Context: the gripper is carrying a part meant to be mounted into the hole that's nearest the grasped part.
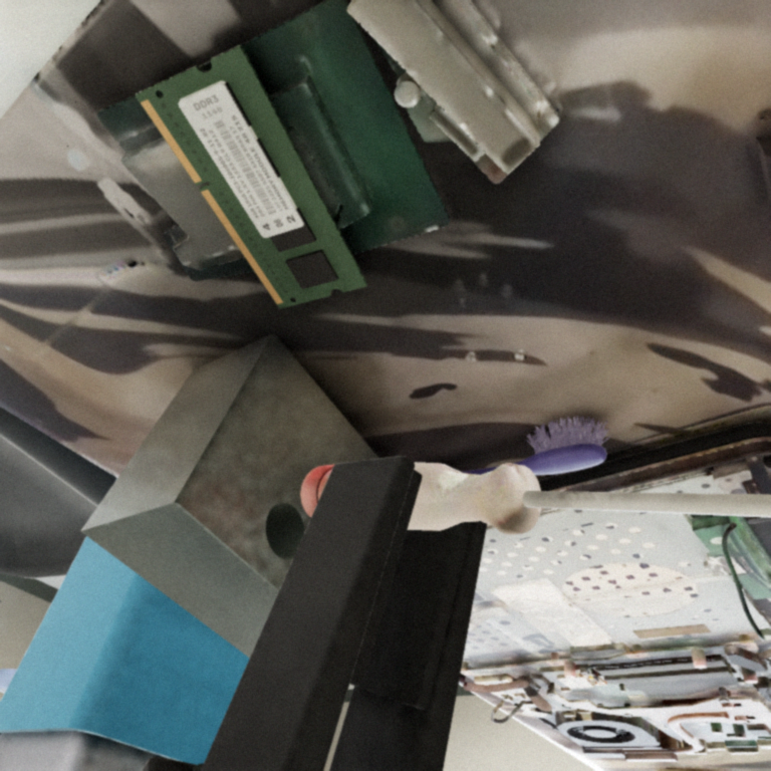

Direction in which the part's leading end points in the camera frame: [-0.63, 0.12, 0.77]
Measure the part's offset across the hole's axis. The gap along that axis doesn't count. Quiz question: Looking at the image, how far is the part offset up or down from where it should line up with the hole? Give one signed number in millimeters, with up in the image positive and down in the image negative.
+7.8 mm
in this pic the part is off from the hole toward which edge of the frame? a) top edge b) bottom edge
a
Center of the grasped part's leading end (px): (321, 493)
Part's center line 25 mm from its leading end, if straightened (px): (398, 472)
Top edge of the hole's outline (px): (280, 502)
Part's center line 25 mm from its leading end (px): (378, 494)
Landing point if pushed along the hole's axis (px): (256, 510)
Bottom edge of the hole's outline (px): (292, 559)
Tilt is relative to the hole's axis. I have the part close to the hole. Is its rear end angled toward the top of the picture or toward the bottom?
Bottom
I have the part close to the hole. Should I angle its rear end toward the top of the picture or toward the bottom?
Top
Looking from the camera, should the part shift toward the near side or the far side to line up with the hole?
Far side
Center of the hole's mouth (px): (286, 530)
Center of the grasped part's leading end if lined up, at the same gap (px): (350, 515)
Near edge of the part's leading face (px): (297, 497)
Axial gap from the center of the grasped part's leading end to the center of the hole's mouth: 24.5 mm
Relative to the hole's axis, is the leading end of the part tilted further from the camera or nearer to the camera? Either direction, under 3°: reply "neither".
Further
